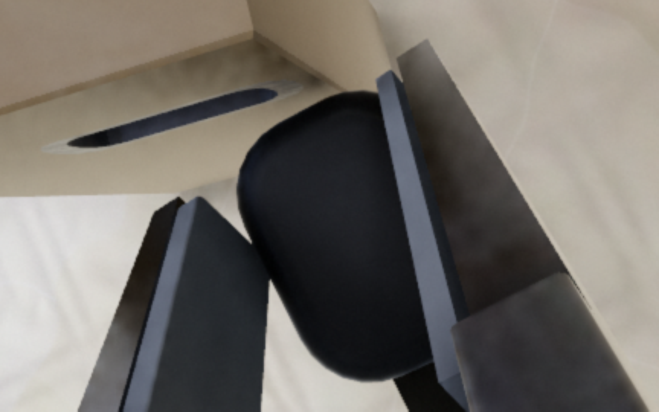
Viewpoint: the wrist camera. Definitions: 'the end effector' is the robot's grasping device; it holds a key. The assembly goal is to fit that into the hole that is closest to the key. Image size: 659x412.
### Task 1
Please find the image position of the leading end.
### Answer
(303, 111)

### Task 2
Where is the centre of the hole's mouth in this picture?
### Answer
(173, 119)

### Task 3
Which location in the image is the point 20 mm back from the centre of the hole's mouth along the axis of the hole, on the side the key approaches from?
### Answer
(207, 272)

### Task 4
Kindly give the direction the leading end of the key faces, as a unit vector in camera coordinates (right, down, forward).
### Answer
[-0.45, -0.89, 0.02]

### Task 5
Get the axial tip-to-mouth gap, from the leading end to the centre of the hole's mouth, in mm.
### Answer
2.8 mm

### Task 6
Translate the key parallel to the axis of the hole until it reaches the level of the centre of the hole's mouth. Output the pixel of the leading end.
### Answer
(298, 90)

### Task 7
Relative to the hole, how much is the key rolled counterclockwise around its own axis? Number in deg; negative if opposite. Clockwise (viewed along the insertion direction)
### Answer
-1

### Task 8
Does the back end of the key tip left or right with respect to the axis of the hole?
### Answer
right

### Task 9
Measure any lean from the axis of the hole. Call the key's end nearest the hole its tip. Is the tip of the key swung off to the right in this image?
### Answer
No.

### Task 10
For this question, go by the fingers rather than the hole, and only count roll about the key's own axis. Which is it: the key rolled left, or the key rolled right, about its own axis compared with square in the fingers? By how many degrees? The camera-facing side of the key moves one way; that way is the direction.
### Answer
right, 6°
